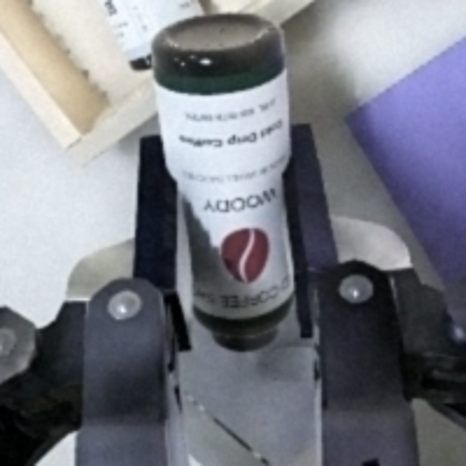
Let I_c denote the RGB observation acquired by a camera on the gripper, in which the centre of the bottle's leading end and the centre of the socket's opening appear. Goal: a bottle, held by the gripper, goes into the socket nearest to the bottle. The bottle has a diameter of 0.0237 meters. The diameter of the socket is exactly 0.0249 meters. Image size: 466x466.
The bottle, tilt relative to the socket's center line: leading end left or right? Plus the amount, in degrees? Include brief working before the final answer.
Leading end at [245, 326]
50 mm back along its center line: [225, 132]
If it were straight, that would be at [222, 140]
The difference has a component of 3.6 px right
At about 5.42 px/mm, that's 3.6 / 5.42 = 0.7 mm
Its tail end leans asin(0.7 / 50) = 1° that way, so its leading end points left
=> 1° left

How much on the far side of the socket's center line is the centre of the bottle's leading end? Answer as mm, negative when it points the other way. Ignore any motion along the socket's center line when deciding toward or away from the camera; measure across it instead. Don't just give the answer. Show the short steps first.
Leading end at [245, 326], socket at [294, 339]
Gap along the axis ≈ 13.2 mm
Pushed straight in, it lands at [249, 362]
Its miss has a component of 19.3 px to the near side
Scale that way ≈ 3.08 px/mm
Offset = 19.3 / 3.08 = 6.3 mm
=> -6.3

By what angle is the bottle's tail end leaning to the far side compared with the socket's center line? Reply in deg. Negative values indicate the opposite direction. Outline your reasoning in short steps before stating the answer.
Leading end at [245, 326]
50 mm back along its center line: [225, 132]
If it were straight, that would be at [222, 140]
The difference has a component of 8.1 px to the far side
At about 2.82 px/mm, that's 8.1 / 2.82 = 2.9 mm
Its tail end leans asin(2.9 / 50) = 3° that way, so its leading end points to the near side
=> +3

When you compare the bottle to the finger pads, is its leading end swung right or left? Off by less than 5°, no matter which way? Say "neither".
neither

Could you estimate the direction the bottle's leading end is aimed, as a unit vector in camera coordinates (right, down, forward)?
[0.09, 0.90, 0.43]
